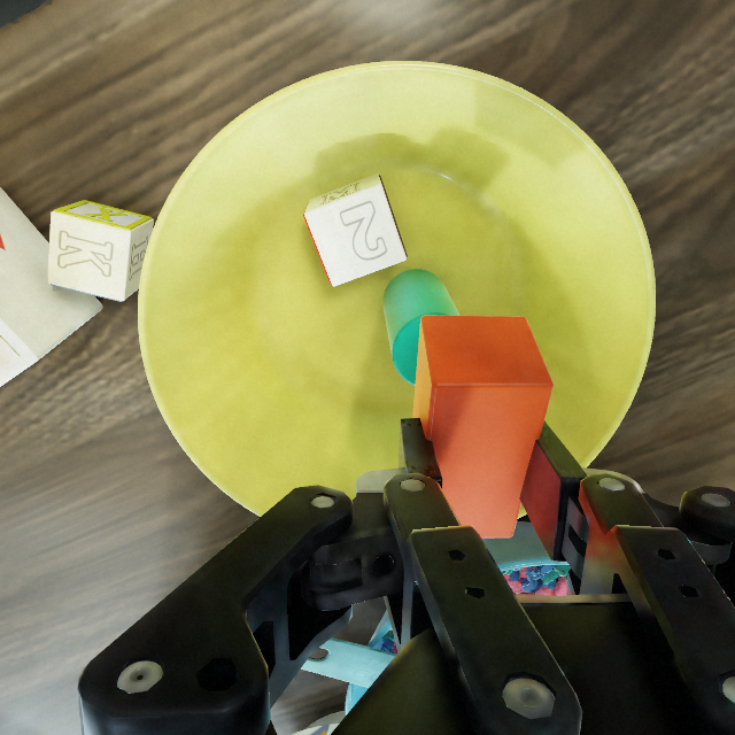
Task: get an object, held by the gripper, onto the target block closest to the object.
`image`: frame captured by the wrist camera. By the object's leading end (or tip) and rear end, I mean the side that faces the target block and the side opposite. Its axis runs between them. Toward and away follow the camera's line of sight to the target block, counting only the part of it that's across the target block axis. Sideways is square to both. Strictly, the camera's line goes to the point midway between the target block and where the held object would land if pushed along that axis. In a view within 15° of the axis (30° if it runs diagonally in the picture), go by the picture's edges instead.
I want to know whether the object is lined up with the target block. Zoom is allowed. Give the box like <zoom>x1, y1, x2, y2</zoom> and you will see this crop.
<zoom>330, 250, 610, 530</zoom>
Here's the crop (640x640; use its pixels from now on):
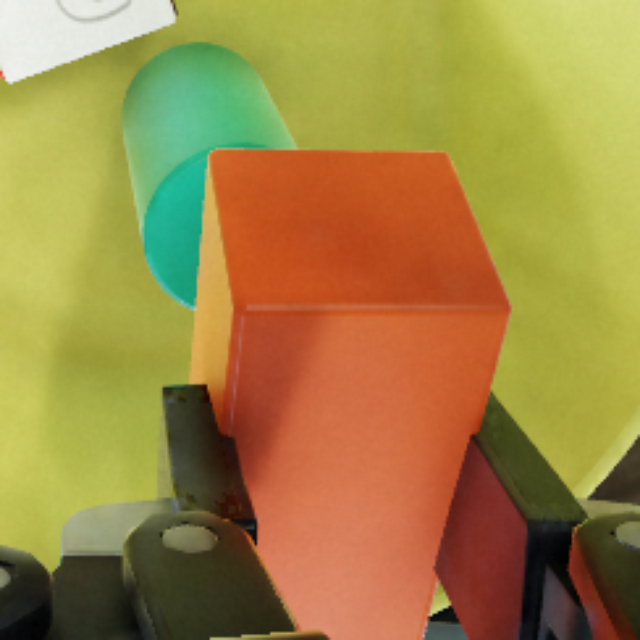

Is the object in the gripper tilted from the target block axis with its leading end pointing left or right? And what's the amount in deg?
right, 6°

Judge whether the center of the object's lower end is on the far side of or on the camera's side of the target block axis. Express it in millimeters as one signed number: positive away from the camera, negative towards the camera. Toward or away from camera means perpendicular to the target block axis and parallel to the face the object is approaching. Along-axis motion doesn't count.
3.3

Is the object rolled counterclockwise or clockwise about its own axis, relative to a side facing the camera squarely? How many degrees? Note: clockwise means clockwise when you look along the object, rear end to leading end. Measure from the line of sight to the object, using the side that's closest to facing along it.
clockwise, 15°

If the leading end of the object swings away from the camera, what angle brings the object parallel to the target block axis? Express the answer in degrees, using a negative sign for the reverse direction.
14

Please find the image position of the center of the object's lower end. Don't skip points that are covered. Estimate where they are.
(300, 335)

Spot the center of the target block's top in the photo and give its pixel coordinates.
(236, 234)

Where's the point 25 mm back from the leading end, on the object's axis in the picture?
(330, 476)

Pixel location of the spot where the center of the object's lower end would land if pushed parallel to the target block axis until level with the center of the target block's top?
(265, 245)

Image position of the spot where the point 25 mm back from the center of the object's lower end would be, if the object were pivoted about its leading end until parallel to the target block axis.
(337, 431)
